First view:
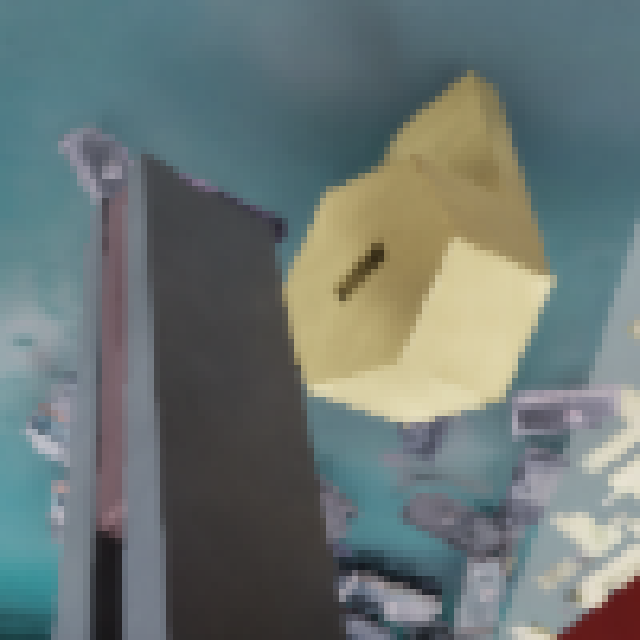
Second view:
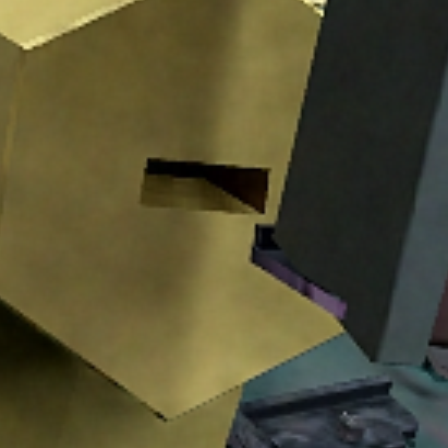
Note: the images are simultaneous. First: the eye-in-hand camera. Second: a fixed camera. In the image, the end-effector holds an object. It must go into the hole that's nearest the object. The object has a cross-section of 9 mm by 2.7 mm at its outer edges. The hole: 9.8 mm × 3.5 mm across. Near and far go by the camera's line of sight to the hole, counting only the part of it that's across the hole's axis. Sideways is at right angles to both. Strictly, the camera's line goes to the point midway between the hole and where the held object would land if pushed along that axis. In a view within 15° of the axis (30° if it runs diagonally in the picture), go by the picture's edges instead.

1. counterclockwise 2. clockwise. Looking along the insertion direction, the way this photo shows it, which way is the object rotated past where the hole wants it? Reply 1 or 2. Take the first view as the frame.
1

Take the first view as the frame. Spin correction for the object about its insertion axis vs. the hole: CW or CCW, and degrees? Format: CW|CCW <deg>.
CW 4

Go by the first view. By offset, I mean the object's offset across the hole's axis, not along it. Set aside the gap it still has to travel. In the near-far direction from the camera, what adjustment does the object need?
Move it nearer the camera.

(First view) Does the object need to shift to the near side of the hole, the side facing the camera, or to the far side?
near

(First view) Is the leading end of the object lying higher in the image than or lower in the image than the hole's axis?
lower

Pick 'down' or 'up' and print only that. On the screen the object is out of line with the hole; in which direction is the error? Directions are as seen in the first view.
down

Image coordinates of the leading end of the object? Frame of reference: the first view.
[266, 250]

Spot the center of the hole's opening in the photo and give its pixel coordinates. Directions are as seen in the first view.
[360, 272]

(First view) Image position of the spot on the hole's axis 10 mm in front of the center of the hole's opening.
[305, 249]

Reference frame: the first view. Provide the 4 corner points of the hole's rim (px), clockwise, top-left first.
[379, 239], [387, 256], [341, 304], [334, 287]

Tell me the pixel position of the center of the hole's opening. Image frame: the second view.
[205, 187]

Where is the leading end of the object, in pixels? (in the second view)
[312, 241]

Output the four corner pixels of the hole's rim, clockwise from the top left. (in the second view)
[146, 158], [271, 169], [264, 215], [138, 205]

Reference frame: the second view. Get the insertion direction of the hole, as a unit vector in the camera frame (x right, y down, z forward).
[-0.44, -0.17, 0.88]

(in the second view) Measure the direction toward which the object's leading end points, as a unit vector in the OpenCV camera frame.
[-0.43, -0.16, 0.89]

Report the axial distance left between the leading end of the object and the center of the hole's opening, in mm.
14.3

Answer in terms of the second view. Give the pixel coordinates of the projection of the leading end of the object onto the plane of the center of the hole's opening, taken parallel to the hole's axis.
[239, 197]

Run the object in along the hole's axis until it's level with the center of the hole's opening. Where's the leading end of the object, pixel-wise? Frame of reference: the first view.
[346, 282]
